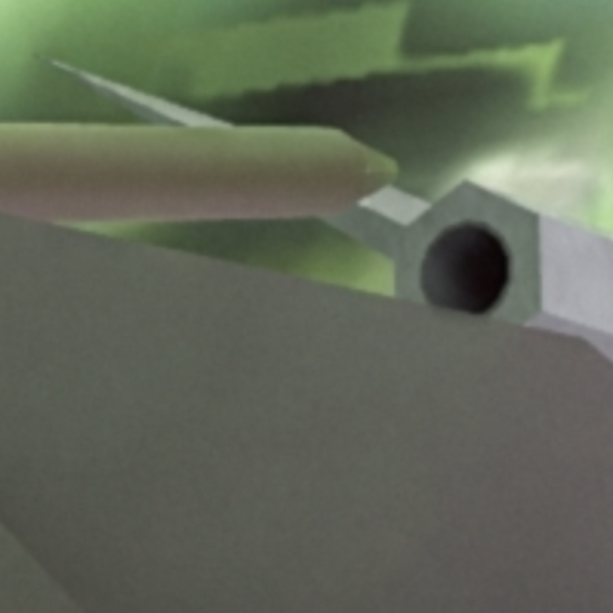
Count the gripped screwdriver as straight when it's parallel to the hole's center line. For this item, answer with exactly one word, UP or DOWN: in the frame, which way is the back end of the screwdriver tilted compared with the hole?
DOWN
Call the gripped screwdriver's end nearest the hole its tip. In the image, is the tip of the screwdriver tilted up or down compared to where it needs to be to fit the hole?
up
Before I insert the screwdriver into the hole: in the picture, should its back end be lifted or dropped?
Lifted
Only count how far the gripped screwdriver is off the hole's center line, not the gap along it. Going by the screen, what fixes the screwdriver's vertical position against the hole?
Bring it lower
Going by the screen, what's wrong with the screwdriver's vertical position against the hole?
It's high
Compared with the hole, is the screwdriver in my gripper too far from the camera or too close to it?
It's too far from the camera.
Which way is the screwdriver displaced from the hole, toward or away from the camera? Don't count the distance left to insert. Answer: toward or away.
away
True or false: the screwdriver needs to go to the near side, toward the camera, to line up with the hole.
True
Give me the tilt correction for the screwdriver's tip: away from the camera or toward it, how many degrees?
Toward the camera, 12°
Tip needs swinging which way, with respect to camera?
Toward the camera.
